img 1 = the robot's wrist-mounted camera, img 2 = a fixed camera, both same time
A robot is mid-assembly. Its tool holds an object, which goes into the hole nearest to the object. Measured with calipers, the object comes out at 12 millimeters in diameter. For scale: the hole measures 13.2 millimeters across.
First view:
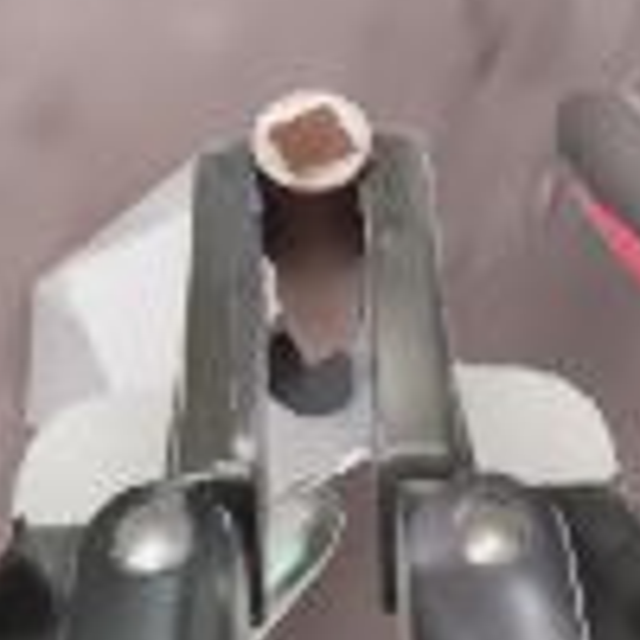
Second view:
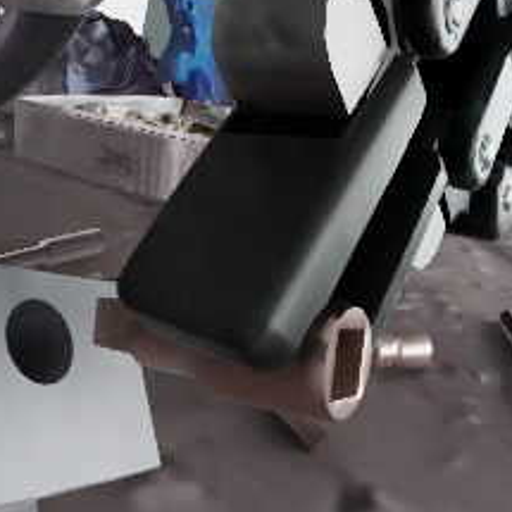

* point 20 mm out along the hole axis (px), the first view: [328, 330]
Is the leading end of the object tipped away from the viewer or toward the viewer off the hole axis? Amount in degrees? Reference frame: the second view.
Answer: away, 11°
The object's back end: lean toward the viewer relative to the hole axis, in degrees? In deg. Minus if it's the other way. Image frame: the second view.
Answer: 11
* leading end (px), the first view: [320, 331]
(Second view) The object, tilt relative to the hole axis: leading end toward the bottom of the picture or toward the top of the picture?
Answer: up
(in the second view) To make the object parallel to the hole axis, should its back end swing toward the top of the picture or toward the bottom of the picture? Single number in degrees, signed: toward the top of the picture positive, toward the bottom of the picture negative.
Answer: 20
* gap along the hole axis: 14.9 mm
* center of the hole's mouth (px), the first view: [315, 357]
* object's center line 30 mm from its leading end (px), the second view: [313, 358]
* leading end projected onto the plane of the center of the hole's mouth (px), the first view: [311, 351]
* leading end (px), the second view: [111, 321]
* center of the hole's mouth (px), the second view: [40, 341]
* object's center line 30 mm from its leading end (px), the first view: [312, 164]
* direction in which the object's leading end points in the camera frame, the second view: [-0.86, -0.09, 0.50]
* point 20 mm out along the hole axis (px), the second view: [137, 305]
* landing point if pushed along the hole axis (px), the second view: [42, 346]
